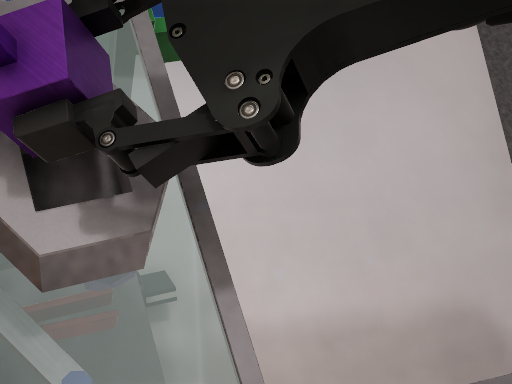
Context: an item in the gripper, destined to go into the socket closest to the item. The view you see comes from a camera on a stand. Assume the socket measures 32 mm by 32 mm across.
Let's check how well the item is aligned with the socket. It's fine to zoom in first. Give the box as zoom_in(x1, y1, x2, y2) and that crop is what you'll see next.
zoom_in(0, 10, 280, 290)
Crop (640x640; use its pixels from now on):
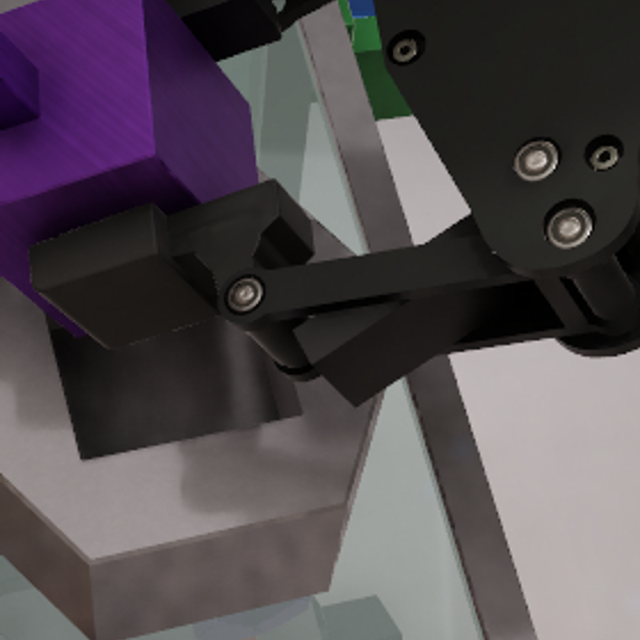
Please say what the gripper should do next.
Tilt the item's top 27 degrees to the right, pivoting on its bottom. Roll it 9 degrees anticlockwise, as seen from its top. Shift the item 14 mm toward the viewer. Then slide it straight in.
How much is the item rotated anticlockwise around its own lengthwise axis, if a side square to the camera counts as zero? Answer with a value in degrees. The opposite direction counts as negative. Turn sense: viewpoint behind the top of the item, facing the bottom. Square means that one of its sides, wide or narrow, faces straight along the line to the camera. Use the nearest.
-32
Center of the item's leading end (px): (164, 220)
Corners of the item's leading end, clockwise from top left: (65, 164), (250, 104), (270, 279), (76, 339)
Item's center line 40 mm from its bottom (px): (13, 66)
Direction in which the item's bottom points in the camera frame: [0.27, 0.39, 0.88]
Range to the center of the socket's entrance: 27.9 cm
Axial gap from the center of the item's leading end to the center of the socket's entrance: 11 mm
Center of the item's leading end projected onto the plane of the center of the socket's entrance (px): (164, 261)
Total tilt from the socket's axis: 27 degrees
